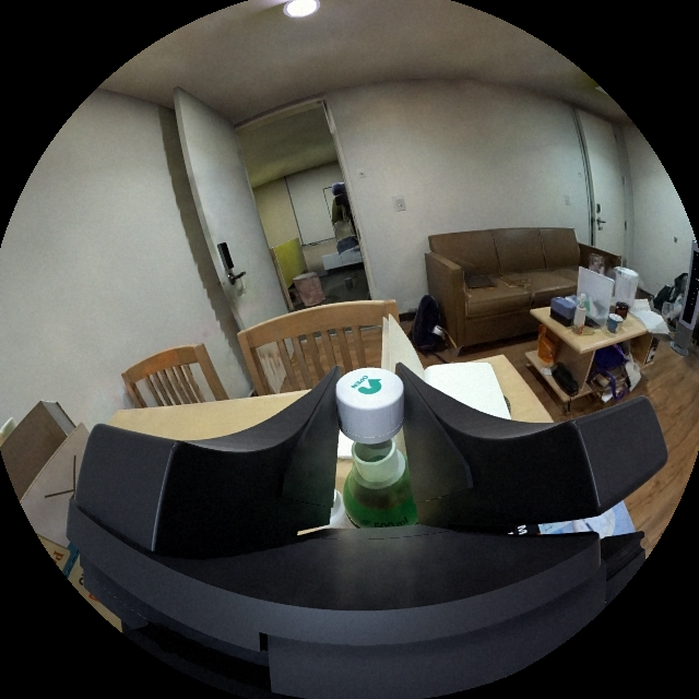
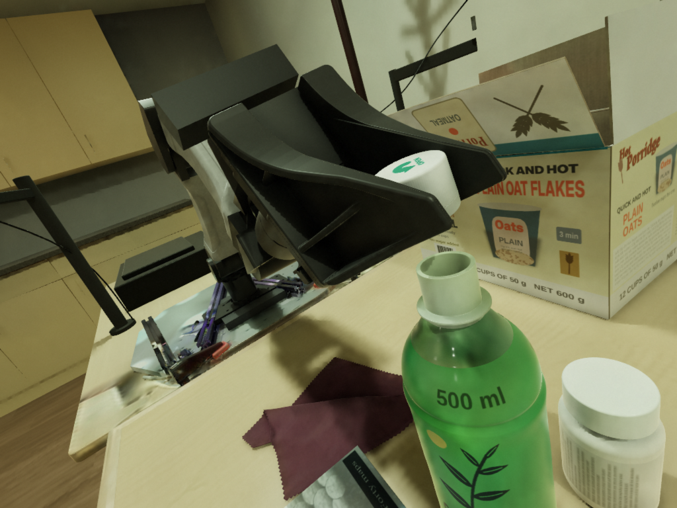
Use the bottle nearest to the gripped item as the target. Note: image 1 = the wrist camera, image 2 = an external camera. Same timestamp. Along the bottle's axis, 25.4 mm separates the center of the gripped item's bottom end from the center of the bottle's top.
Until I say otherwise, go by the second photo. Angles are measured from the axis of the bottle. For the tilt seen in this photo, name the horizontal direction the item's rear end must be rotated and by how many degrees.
Right, 5°
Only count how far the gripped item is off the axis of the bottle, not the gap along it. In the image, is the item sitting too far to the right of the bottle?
No
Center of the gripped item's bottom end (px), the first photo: x=370, y=419
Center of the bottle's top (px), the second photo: x=444, y=263
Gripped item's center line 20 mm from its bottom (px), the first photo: x=369, y=386
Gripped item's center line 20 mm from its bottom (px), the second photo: x=406, y=167
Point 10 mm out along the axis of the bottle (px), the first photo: x=369, y=435
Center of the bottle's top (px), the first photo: x=373, y=446
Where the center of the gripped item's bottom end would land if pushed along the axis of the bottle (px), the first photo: x=378, y=450
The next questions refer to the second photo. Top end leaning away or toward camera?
toward
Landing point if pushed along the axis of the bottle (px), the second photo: x=433, y=265
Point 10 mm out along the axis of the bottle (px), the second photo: x=440, y=243
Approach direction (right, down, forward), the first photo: [0.23, 0.85, 0.48]
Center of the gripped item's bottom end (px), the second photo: x=421, y=212
